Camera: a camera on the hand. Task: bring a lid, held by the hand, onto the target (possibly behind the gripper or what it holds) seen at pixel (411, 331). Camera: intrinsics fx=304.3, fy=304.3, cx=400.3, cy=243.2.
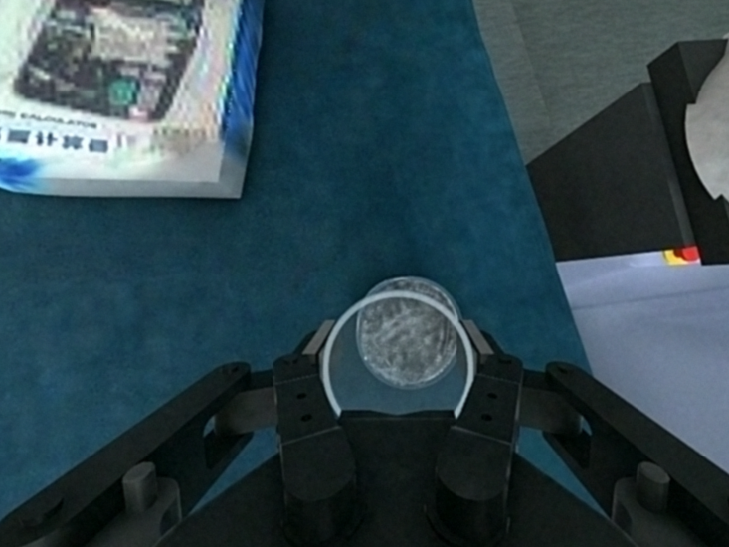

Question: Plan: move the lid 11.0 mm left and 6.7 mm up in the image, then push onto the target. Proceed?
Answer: Not yet. That move goes the wrong way. Swing the lid's back end 8° right and 4° up in the image, pivoting on its leading end. Move the lid 11.0 mm right and 6.7 mm up in the image. Then push it straight on.

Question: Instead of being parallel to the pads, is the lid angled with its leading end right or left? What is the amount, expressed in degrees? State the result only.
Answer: 0°
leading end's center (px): (398, 361)
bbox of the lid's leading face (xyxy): [327, 289, 470, 435]
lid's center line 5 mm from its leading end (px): (398, 365)
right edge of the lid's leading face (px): (470, 362)
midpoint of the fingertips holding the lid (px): (398, 341)
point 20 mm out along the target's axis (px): (418, 338)

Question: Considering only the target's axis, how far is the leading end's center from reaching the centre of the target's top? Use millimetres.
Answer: Can't tell exactly when looking along the axis: probably 23 to 41 mm. A look from the side would help.
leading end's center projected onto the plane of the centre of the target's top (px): (390, 345)
